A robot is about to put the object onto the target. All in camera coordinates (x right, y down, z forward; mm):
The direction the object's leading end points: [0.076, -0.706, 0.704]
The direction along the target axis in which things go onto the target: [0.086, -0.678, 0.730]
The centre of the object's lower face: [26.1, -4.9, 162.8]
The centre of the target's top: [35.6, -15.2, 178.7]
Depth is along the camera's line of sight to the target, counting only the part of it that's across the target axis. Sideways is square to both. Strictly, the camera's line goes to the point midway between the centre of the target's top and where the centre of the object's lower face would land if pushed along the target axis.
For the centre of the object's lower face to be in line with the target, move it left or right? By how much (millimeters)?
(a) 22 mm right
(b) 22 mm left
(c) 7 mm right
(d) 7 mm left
c
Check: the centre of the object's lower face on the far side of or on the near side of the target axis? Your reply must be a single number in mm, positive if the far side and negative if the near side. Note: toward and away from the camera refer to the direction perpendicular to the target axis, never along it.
-5
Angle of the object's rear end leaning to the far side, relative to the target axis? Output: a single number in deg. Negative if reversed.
2
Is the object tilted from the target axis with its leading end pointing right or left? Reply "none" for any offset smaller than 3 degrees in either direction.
none
